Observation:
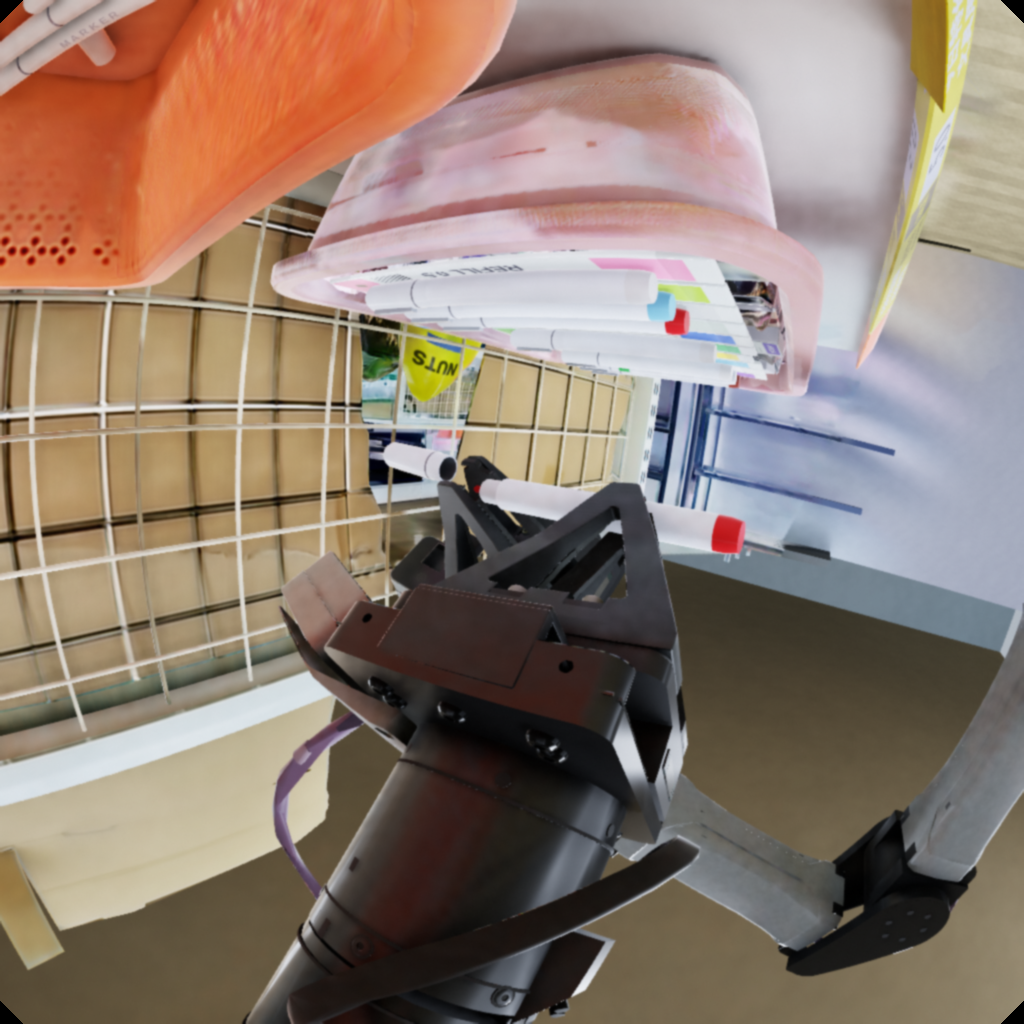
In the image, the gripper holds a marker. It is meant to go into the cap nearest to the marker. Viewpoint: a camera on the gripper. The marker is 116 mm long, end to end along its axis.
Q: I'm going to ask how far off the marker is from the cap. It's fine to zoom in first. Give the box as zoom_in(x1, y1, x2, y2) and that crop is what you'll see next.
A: zoom_in(410, 390, 570, 550)
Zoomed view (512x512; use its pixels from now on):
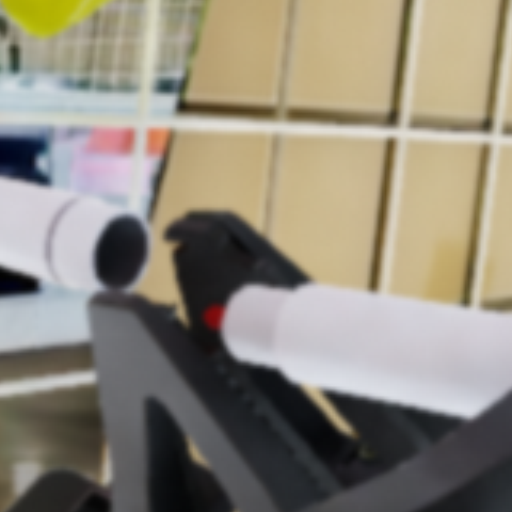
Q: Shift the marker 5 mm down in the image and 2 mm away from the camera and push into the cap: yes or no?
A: No. That move goes the wrong way. Swing the marker's rear end 5° down in the image and 4° away from the camera, pivoting on its leading end. Shift the marker 5 mm up in the image and 2 mm away from the camera. Then slide it straight in.
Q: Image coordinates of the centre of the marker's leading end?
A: (206, 315)
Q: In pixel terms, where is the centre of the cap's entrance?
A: (121, 253)
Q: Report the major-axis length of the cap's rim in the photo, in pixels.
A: 78
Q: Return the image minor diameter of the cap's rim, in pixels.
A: 52
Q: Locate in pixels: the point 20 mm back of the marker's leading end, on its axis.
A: (318, 335)
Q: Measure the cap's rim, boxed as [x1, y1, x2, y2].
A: [93, 214, 148, 291]
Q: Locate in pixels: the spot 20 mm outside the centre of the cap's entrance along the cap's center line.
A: (223, 281)
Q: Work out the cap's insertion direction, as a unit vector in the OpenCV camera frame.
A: [-0.79, -0.25, 0.55]
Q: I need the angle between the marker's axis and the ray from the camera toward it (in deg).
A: 48
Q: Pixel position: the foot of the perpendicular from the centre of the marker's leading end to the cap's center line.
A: (224, 281)
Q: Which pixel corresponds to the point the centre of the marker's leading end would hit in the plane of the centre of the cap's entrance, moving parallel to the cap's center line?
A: (103, 285)
